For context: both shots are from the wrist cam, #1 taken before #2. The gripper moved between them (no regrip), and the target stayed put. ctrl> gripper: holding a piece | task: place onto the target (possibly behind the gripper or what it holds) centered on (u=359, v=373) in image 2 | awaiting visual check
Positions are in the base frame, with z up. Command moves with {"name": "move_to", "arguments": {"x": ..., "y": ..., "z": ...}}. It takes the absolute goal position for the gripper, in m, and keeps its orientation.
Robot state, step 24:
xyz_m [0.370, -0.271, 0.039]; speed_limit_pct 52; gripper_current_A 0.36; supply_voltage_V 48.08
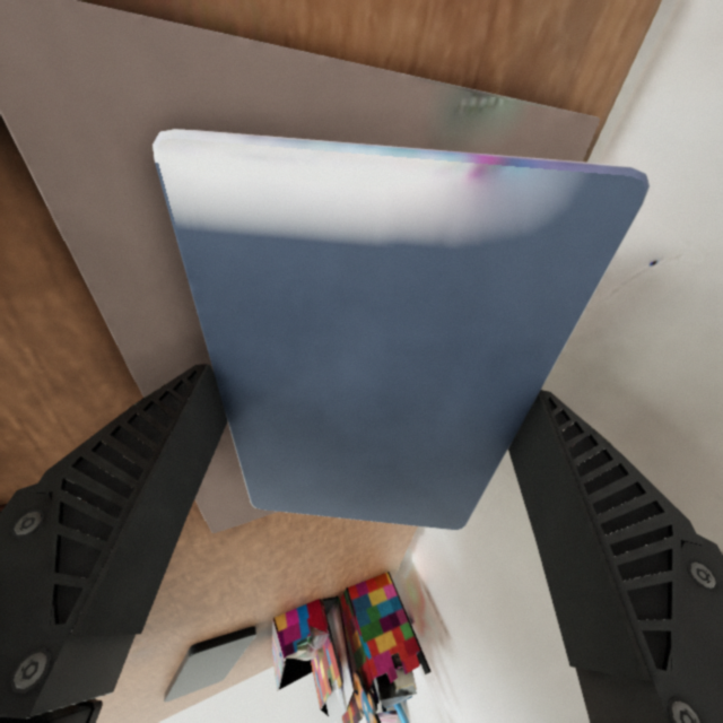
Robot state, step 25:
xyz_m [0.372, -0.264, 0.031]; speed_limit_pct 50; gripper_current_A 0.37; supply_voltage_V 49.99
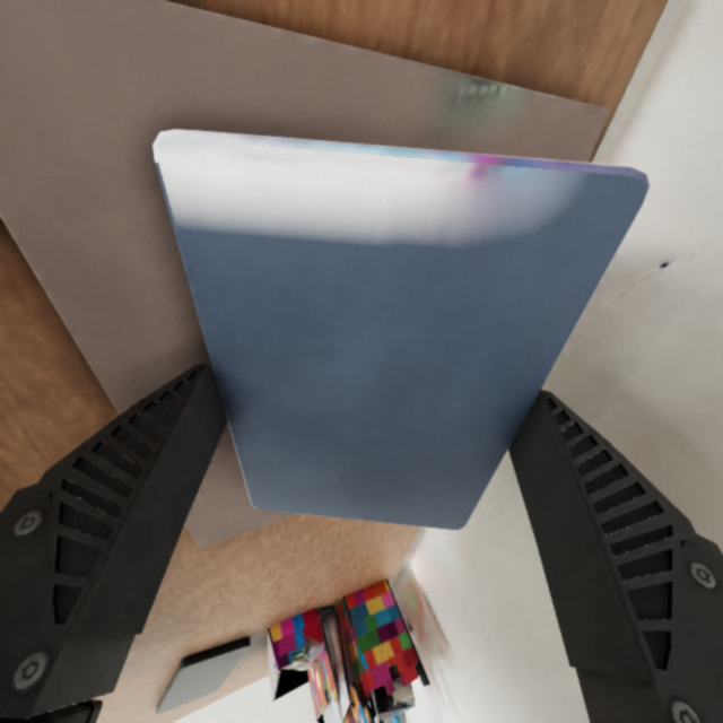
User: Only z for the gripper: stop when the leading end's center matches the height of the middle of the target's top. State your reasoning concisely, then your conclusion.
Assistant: Now at [0.372, -0.264, 0.031]
Move by [0.000, 0.000, -0.033]
x: 0.372 + 0.000 = 0.372
y: -0.264 + 0.000 = -0.264
z: 0.031 - 0.033 = -0.002
=> {"name": "move_to", "arguments": {"x": 0.372, "y": -0.264, "z": -0.002}}
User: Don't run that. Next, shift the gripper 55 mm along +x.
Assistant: {"name": "move_to", "arguments": {"x": 0.427, "y": -0.264, "z": 0.031}}
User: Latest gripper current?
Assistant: 0.37 A
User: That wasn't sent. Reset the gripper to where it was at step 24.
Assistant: {"name": "move_to", "arguments": {"x": 0.370, "y": -0.271, "z": 0.039}}
